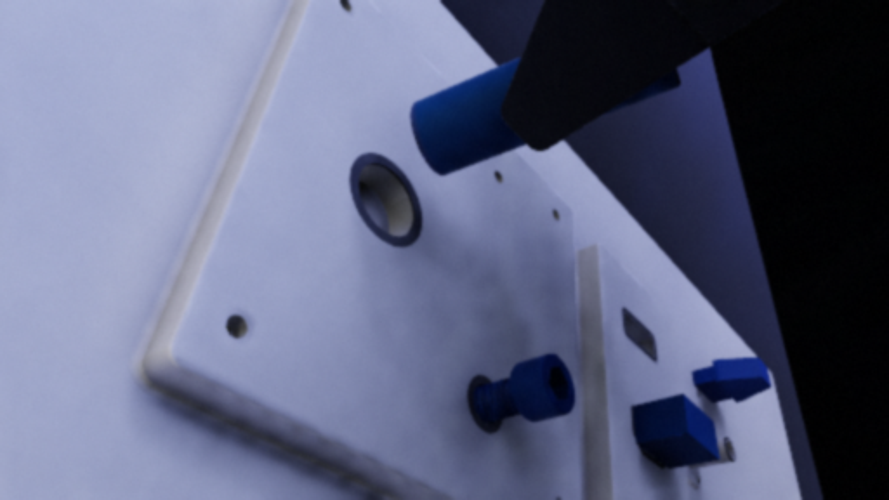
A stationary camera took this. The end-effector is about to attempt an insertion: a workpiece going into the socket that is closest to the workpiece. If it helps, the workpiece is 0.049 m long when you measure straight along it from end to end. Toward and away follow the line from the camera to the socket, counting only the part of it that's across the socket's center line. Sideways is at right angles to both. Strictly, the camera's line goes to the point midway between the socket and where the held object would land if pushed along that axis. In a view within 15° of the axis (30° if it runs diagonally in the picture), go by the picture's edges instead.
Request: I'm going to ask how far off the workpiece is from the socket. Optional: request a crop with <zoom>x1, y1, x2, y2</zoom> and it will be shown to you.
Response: <zoom>270, 30, 510, 270</zoom>
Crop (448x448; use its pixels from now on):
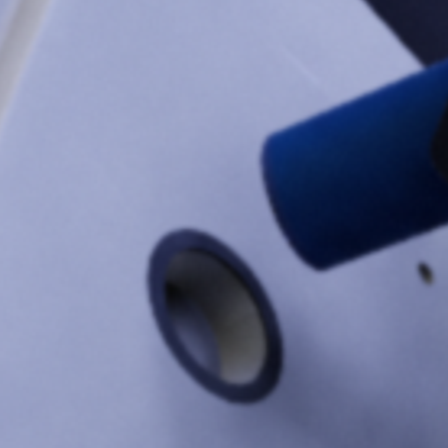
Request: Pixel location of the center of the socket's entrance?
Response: [218, 315]
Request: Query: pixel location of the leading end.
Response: [294, 204]
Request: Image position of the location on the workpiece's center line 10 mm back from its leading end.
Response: [376, 171]
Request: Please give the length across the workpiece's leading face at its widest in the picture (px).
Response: 147
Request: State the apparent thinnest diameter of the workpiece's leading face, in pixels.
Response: 47
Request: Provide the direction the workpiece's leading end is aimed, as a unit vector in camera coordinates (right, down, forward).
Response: [-0.89, 0.30, 0.35]
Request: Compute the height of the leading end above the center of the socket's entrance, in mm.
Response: 14.6
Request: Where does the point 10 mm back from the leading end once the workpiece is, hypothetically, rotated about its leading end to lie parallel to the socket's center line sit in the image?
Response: [364, 163]
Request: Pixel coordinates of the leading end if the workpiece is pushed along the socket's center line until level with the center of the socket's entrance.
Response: [201, 259]
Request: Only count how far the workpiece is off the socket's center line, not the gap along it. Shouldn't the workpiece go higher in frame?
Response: No
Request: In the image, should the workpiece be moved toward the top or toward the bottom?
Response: Bottom
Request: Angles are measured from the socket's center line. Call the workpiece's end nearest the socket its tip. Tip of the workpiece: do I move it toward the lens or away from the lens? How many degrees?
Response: Away from the lens, 12°
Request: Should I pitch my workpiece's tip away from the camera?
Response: Yes.
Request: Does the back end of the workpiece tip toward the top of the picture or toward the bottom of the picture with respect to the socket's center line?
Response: Down
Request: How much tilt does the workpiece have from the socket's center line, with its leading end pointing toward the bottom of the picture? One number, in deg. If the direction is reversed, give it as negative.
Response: -8
